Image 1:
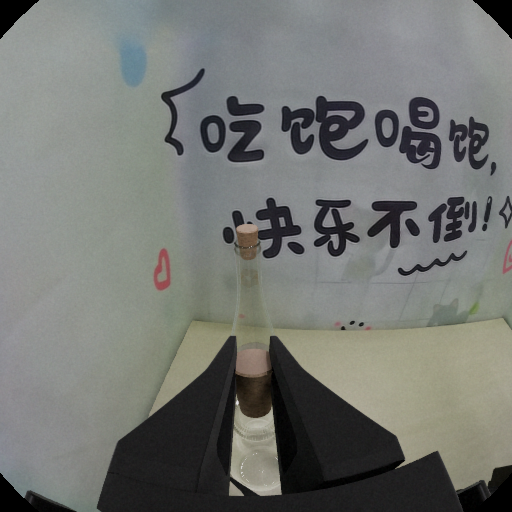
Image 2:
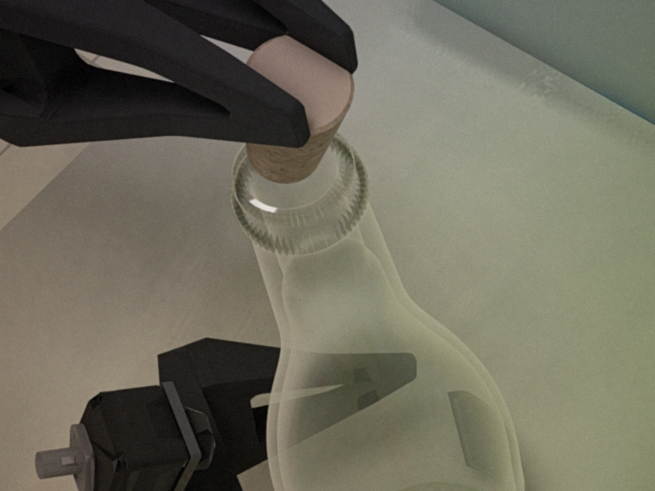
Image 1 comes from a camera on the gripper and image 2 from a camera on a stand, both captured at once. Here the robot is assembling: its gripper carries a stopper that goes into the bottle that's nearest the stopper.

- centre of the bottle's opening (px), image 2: (290, 165)
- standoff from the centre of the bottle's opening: 6 mm
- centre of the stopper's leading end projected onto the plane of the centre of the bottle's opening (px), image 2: (289, 165)
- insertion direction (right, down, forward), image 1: [0.03, 0.87, 0.50]
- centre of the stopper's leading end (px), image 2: (283, 150)
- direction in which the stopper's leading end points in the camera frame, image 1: [0.03, 0.98, 0.18]
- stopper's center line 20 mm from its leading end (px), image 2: (292, 111)
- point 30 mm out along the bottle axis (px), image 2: (262, 85)
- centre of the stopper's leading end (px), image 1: (255, 407)
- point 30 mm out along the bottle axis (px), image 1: (253, 387)
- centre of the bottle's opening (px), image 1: (256, 410)
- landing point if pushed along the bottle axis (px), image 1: (256, 411)
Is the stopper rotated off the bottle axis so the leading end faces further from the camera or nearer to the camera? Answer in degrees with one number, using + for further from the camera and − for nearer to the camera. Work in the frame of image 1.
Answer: -19.8
